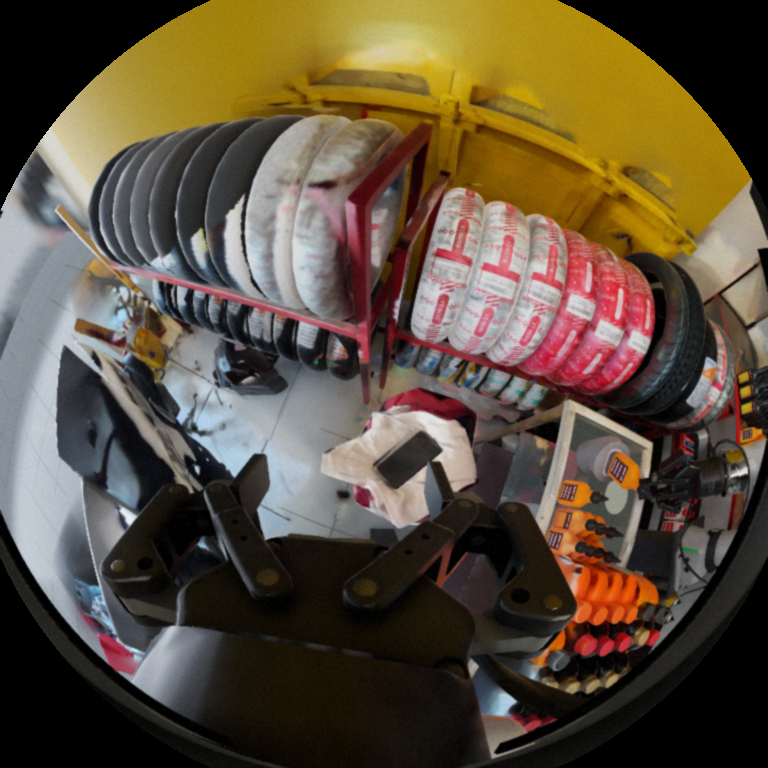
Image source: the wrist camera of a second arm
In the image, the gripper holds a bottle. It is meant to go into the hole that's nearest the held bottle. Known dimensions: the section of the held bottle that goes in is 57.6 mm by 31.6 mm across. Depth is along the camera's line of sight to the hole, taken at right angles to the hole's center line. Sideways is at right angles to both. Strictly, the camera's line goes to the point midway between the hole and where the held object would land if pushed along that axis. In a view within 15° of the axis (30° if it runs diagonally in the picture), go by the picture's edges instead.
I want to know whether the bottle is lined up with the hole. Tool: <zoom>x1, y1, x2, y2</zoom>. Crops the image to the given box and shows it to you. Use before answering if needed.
<zoom>580, 420, 680, 520</zoom>
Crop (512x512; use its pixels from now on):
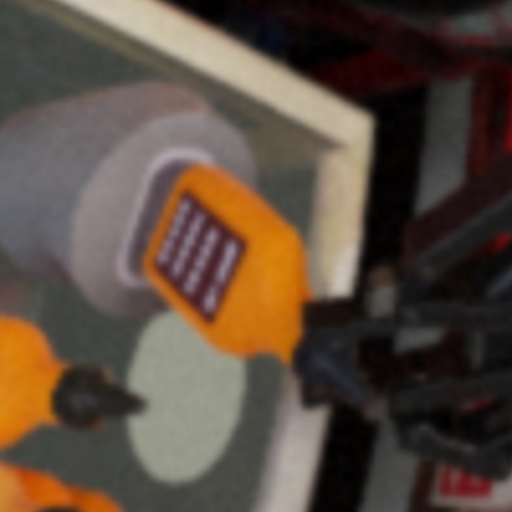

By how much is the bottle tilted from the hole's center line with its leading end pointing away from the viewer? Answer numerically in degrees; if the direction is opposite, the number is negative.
-3

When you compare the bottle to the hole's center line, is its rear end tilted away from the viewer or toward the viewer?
away

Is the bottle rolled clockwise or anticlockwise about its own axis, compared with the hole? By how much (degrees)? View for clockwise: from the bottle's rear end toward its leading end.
7 deg clockwise

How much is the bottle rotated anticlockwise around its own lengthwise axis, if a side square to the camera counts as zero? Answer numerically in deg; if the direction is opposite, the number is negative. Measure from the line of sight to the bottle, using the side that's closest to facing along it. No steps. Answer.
22

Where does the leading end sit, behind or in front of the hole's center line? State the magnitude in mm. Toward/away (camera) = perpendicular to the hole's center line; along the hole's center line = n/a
Can't tell exactly from this view: probably between 3.0 mm in front and 11.0 mm behind. I'd look again from closer, or from another side.
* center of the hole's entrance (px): (166, 220)
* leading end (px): (182, 221)
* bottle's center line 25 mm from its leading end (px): (208, 246)
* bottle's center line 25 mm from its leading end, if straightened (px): (205, 247)
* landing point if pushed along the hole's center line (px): (178, 217)
